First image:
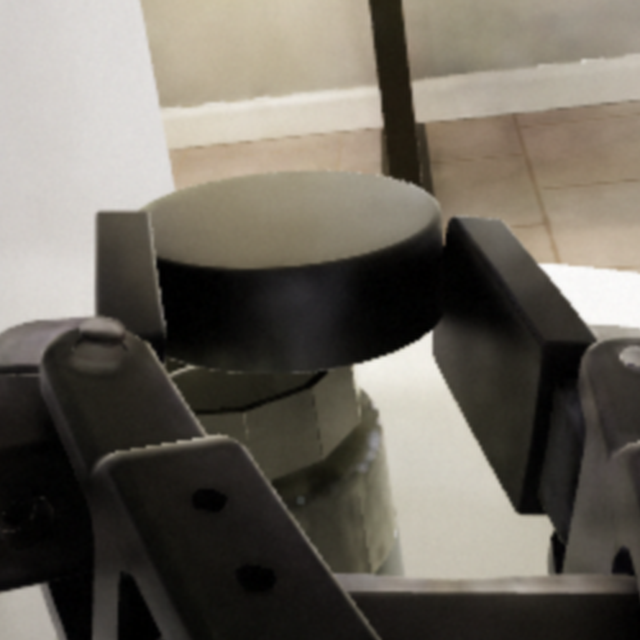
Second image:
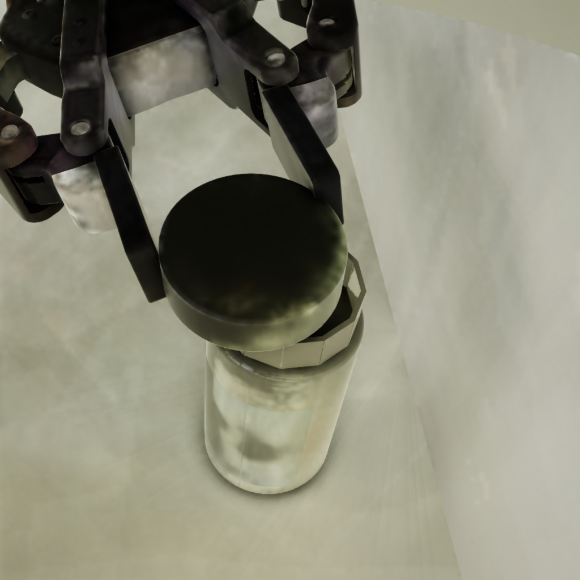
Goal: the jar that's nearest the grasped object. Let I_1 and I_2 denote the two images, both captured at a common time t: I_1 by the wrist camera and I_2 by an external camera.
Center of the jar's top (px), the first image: [219, 346]
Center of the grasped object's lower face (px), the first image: [285, 309]
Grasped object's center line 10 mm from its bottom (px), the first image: [279, 243]
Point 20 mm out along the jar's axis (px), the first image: [196, 218]
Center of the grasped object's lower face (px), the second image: [253, 276]
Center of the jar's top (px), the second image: [291, 281]
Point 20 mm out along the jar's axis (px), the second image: [299, 229]
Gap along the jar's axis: 4.5 mm
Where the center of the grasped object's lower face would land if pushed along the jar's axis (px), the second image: [252, 287]
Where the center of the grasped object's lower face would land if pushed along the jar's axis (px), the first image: [290, 337]
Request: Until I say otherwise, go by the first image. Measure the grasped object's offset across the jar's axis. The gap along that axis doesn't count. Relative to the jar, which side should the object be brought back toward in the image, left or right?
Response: Left
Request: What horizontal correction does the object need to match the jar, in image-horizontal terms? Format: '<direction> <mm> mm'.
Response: left 10.3 mm
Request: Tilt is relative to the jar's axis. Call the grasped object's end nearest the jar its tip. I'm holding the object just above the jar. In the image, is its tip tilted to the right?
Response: No
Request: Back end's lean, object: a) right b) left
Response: a
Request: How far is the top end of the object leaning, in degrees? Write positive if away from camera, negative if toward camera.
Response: +3°
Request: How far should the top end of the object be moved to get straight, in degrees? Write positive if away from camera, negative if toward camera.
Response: -3°
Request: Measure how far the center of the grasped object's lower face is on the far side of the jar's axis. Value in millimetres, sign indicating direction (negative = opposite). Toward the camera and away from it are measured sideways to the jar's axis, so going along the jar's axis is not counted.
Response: -0.8
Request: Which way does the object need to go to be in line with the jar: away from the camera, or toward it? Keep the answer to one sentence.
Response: It needs to go away from the camera.
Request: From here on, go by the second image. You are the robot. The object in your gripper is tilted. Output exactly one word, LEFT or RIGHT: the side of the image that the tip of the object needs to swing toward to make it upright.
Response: LEFT
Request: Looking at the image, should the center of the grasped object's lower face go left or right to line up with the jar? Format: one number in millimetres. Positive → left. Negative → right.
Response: -9.8
